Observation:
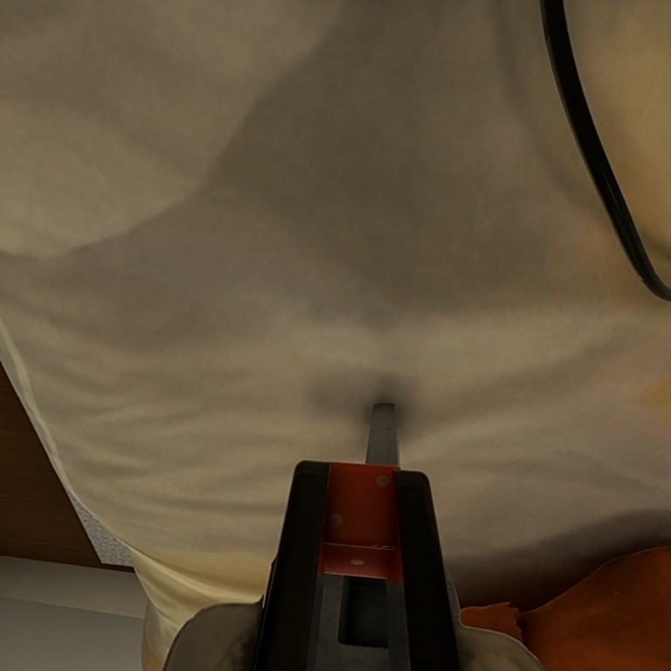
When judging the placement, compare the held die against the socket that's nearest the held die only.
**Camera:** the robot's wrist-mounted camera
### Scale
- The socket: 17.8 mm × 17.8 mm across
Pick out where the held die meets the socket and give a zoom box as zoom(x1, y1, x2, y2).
zoom(240, 431, 480, 671)
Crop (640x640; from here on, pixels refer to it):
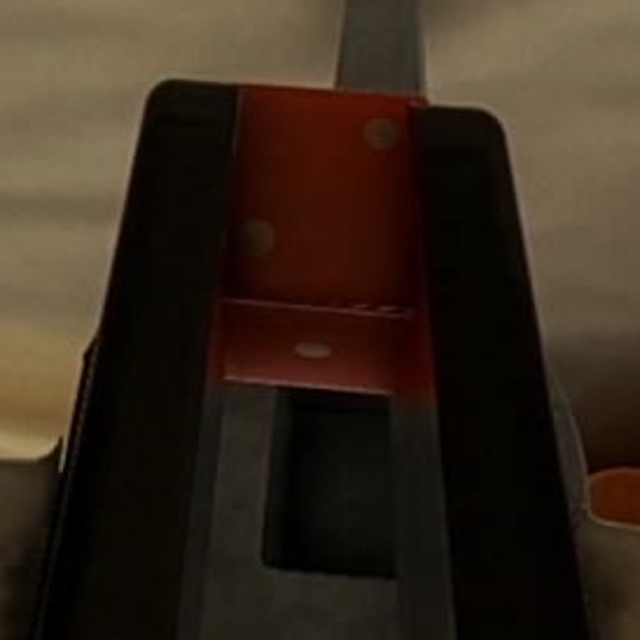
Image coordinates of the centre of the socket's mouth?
(359, 467)
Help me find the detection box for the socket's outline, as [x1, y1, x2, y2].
[257, 367, 455, 584]
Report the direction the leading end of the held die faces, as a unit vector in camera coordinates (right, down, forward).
[0.01, 0.75, 0.66]
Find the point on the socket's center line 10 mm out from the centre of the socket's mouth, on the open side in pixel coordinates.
(345, 418)
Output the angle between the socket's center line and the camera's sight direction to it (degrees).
23
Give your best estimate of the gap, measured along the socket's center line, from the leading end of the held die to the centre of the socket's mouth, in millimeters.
33
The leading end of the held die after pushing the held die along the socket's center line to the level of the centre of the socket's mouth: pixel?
(365, 465)
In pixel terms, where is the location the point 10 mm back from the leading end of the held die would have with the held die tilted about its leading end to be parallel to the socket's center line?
(294, 211)
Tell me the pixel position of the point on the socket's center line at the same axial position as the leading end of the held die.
(306, 284)
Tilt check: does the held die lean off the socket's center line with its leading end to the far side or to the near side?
Far side
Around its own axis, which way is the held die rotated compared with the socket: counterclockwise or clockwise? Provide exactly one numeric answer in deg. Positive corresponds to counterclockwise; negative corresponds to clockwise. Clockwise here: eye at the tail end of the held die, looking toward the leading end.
2
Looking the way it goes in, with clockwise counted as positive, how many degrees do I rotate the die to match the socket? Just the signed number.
+2
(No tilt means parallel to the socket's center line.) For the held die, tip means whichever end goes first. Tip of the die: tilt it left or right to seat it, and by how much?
Right by 8°
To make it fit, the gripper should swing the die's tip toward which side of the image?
Right
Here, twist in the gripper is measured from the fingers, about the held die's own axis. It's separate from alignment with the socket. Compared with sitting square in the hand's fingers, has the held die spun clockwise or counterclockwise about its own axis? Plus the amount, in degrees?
0°
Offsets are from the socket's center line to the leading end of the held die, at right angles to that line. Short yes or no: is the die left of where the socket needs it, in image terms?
No
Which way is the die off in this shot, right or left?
It's off to the right.
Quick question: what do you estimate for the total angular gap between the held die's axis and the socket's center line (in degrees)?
12
